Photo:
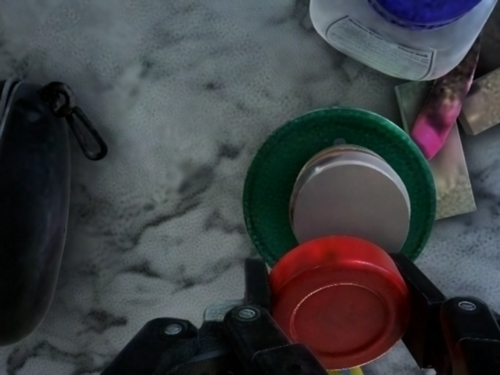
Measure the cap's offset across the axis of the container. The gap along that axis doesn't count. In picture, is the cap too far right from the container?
No
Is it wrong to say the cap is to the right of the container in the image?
Yes
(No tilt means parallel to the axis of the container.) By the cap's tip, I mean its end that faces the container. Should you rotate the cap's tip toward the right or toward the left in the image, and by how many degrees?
Toward the right, 7.9°
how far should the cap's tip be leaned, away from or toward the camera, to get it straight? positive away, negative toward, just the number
+21.2°
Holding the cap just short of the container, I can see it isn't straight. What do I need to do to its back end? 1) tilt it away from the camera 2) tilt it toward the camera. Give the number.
2
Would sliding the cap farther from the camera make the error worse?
Yes
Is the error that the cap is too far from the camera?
Yes
